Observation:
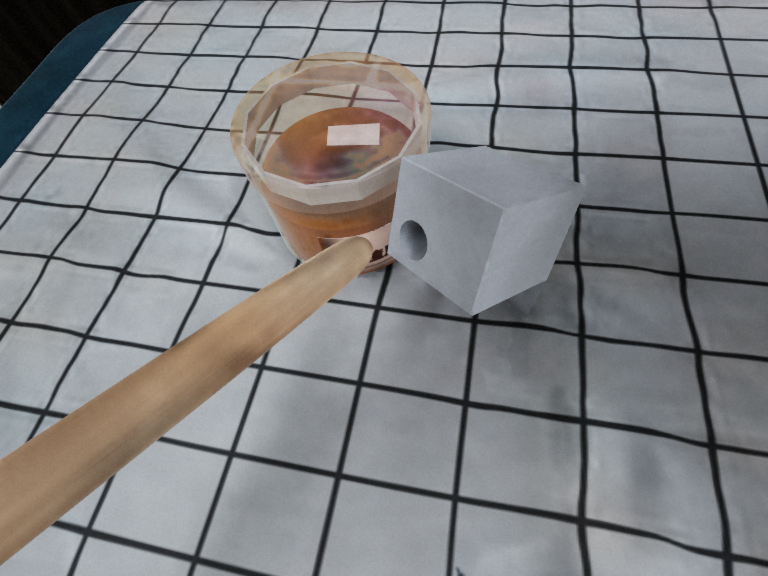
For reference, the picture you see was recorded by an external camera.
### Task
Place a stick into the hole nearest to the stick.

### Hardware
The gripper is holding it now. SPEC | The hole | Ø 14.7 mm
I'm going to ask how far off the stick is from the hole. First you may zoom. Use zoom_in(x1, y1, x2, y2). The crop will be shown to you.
zoom_in(260, 110, 530, 380)
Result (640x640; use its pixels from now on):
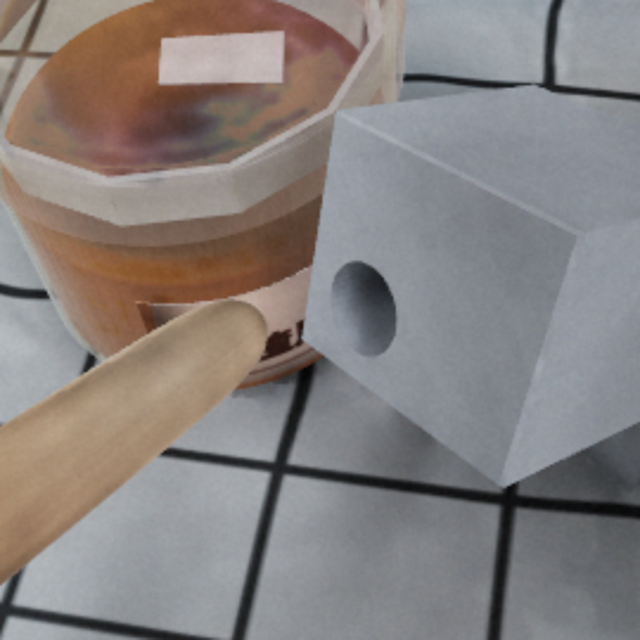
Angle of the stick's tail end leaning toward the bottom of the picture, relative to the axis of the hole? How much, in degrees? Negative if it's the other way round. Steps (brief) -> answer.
Leading end at [250, 321]
30 mm back along its center line: [97, 432]
If it were straight, that would be at [56, 374]
The difference has a component of 66.7 px toward the bottom of the picture
At about 8.13 px/mm, that's 66.7 / 8.13 = 8.2 mm
Its tail end leans asin(8.2 / 30) = 16° that way, so its leading end points toward the top of the picture
Final answer: 16
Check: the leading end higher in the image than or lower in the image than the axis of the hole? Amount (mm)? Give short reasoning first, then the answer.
Leading end at [250, 321], hole at [362, 309]
Gap along the axis ≈ 18.7 mm
Pushed straight in, it lands at [348, 294]
Its miss has a component of 18.3 px toward the top of the picture
Scale that way ≈ 6.62 px/mm
Offset = 18.3 / 6.62 = 2.8 mm
Final answer: Higher, 2.8 mm
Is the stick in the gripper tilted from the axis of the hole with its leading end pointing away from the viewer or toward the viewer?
Away
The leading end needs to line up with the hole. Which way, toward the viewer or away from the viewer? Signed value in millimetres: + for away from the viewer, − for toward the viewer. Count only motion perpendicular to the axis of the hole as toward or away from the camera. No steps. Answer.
-2.2
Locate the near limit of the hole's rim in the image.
[394, 301]
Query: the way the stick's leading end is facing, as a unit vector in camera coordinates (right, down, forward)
[0.60, -0.52, 0.61]
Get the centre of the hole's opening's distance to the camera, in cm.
14.7 cm
